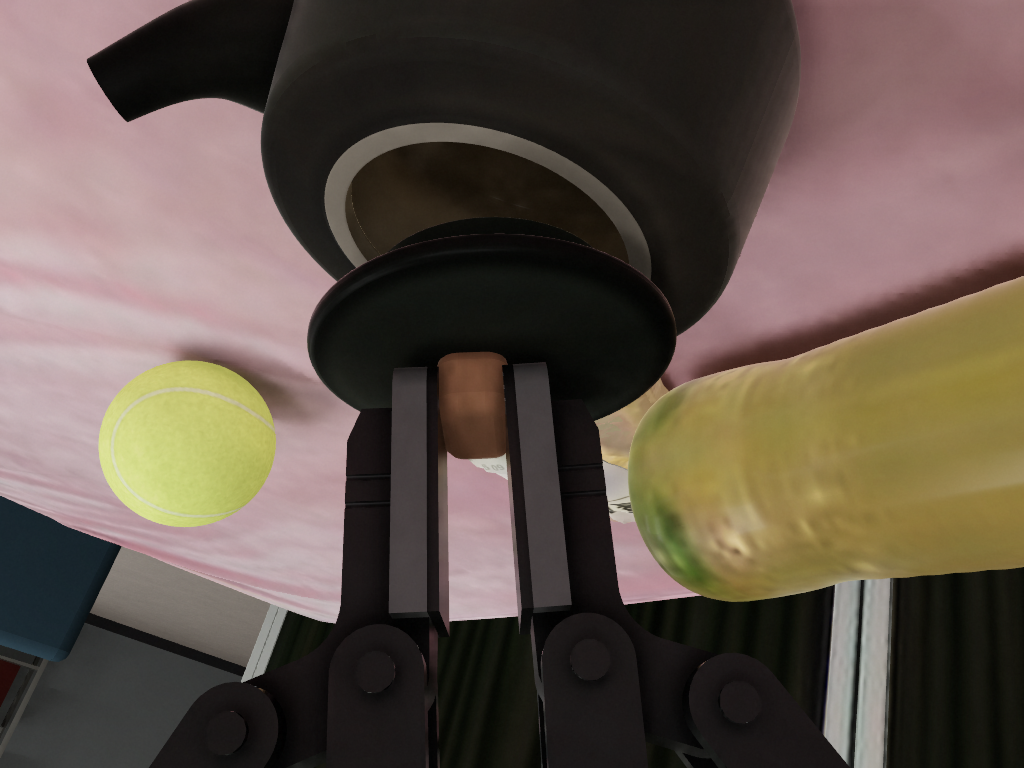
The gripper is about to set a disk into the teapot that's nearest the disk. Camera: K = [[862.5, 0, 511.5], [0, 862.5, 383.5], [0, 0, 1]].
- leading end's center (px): (491, 295)
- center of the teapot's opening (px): (484, 251)
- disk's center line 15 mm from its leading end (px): (493, 370)
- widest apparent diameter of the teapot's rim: 295 px
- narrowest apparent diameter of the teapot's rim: 175 px
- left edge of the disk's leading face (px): (368, 283)
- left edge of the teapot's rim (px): (343, 204)
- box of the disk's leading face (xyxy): [368, 215, 613, 357]
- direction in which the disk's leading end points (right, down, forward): [-0.03, -0.87, 0.49]
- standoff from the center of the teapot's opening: 7 mm
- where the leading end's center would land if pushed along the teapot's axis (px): (501, 263)
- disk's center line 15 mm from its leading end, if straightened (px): (468, 368)
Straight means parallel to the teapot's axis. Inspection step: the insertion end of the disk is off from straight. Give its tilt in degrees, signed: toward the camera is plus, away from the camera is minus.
-3°
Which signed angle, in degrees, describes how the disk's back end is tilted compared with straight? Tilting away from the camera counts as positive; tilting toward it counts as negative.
-3°
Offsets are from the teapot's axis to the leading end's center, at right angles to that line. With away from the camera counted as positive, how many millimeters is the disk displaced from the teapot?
2 mm
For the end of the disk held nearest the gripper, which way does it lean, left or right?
right
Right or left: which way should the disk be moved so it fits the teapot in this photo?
left
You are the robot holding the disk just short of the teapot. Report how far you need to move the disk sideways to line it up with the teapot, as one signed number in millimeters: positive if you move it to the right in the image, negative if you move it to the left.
-3 mm
